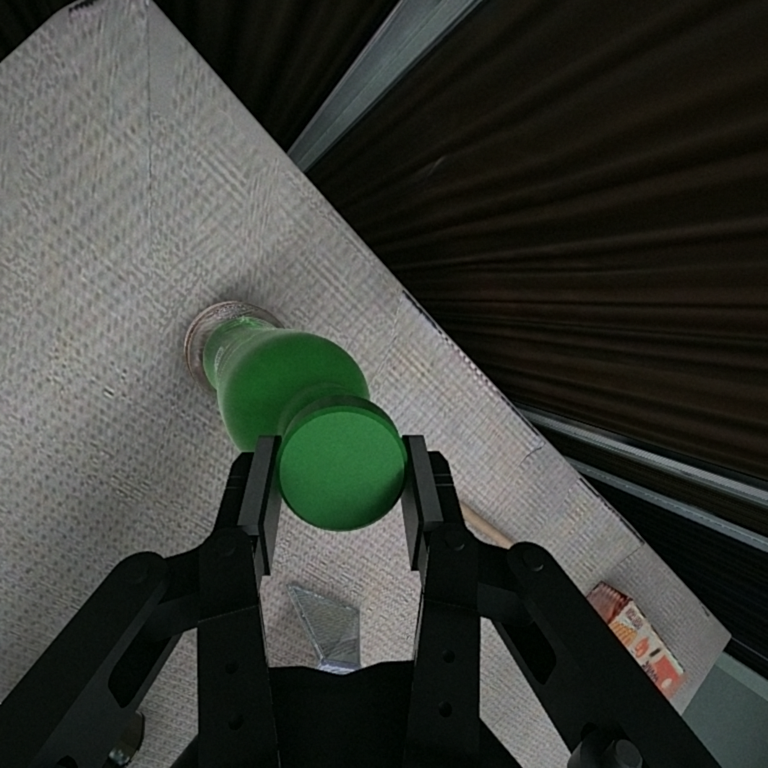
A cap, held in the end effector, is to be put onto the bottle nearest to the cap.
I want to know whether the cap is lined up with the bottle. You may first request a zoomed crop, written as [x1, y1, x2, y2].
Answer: [280, 340, 490, 550]
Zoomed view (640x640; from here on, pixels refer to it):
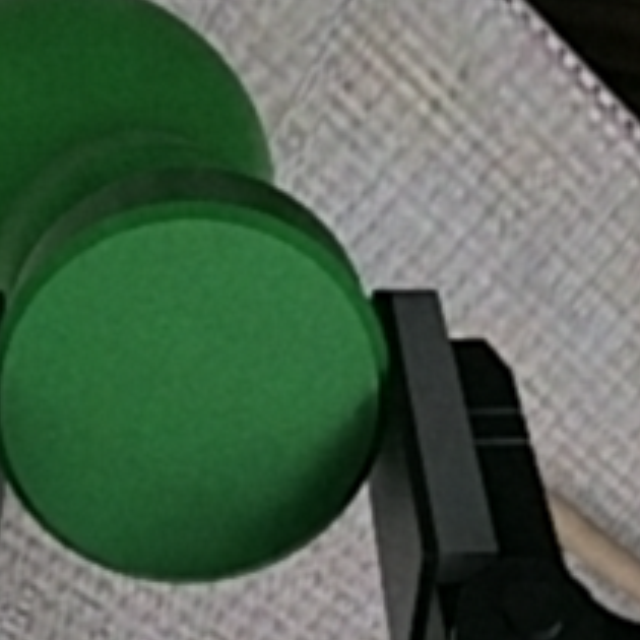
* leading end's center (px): (189, 344)
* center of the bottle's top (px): (162, 292)
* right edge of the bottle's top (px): (295, 275)
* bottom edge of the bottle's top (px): (165, 428)
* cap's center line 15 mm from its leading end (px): (190, 394)
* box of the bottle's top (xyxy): [20, 153, 293, 429]
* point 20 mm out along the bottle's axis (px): (221, 346)
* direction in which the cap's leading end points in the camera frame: [-0.09, -0.19, 0.98]
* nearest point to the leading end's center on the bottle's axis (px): (190, 318)
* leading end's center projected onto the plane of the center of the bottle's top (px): (162, 317)
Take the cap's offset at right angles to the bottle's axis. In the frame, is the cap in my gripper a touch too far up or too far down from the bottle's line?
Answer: down
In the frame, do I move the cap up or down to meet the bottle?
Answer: up
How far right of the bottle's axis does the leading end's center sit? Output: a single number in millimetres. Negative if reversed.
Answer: -0.1
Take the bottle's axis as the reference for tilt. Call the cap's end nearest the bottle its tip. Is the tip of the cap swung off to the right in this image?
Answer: Yes.
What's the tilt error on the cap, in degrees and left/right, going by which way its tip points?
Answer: 18° right
